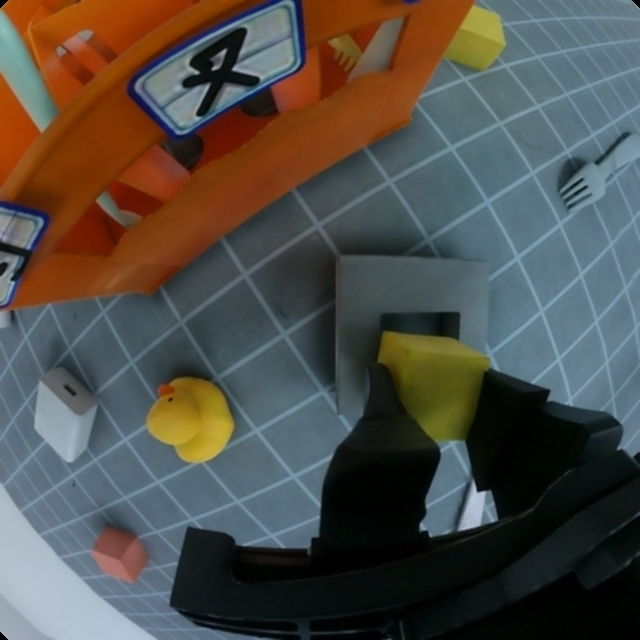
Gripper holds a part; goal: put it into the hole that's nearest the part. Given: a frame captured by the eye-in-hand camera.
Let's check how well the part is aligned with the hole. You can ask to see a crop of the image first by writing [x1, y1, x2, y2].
[280, 270, 480, 470]
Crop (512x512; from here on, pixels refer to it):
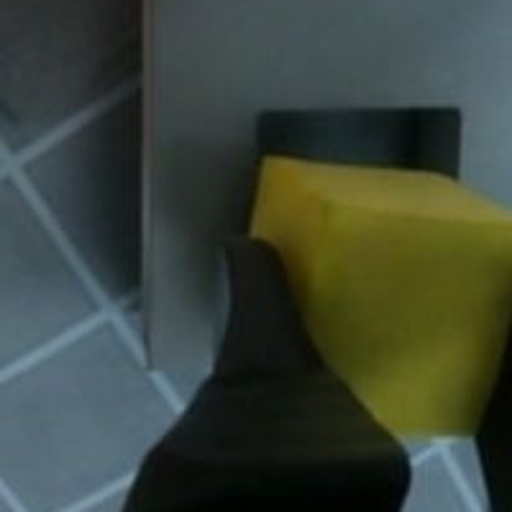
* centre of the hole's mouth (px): (358, 217)
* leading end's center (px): (336, 258)
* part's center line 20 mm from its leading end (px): (373, 296)
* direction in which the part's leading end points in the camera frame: [-0.01, -0.14, 0.99]
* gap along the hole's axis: 2.5 mm
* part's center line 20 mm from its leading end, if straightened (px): (370, 293)
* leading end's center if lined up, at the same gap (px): (362, 220)
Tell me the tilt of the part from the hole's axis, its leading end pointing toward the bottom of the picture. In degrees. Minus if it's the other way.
-1
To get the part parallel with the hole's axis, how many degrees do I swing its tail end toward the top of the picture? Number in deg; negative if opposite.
1
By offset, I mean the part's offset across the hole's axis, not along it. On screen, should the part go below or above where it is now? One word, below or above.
above
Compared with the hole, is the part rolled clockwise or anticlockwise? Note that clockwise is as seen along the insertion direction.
clockwise
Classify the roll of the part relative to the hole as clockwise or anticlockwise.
clockwise
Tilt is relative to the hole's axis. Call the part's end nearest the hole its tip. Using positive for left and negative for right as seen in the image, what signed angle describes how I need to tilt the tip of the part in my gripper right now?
-2°
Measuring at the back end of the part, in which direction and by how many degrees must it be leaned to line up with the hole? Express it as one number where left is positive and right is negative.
+2°
